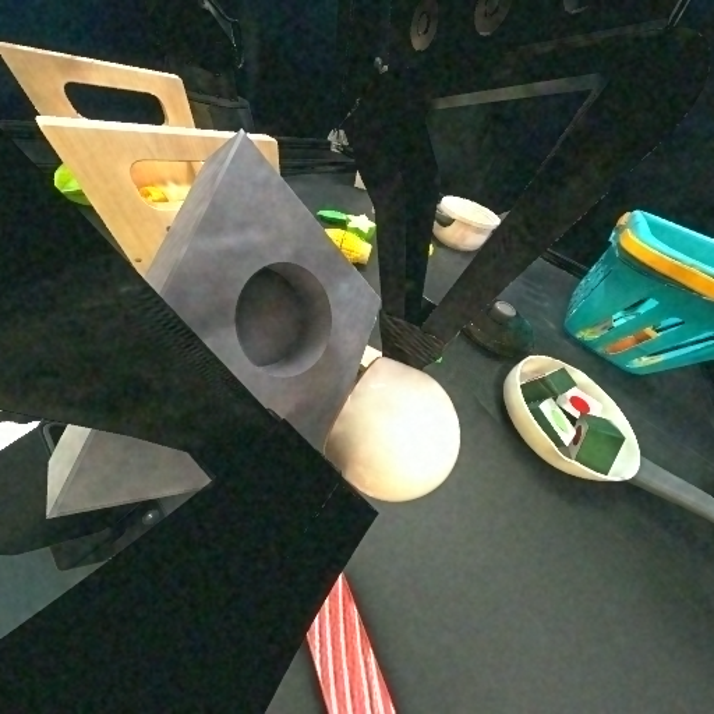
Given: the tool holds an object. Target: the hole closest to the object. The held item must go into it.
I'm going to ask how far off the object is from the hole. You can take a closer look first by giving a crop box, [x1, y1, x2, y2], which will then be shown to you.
[110, 190, 490, 570]
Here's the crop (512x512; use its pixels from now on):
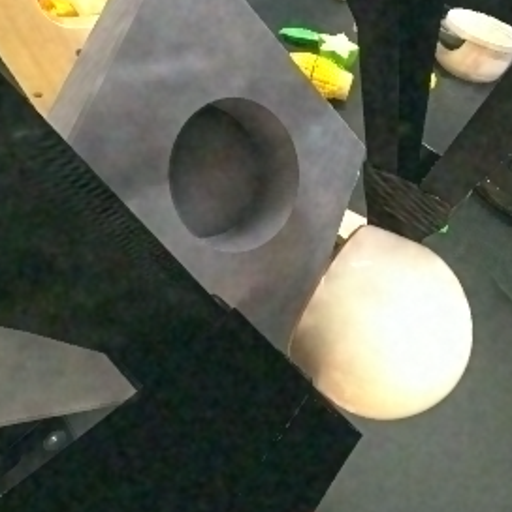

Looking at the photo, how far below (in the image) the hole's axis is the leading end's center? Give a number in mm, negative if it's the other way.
21.7

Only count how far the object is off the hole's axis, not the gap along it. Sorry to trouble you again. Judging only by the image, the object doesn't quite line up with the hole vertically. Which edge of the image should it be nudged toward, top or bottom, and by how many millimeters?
Top, 21.7 mm

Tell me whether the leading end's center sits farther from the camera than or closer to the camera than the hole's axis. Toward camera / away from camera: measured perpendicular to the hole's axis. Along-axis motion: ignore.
Farther

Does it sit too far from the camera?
Yes.

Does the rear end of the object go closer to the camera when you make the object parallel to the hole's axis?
Yes
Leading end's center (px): (331, 290)
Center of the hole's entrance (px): (247, 179)
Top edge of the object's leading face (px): (366, 222)
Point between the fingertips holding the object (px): (345, 312)
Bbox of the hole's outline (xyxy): [168, 97, 299, 252]
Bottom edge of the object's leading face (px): (295, 357)
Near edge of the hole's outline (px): (172, 147)
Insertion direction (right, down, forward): [-0.80, -0.18, 0.57]
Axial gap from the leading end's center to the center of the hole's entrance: 28.5 mm
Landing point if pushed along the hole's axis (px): (254, 260)
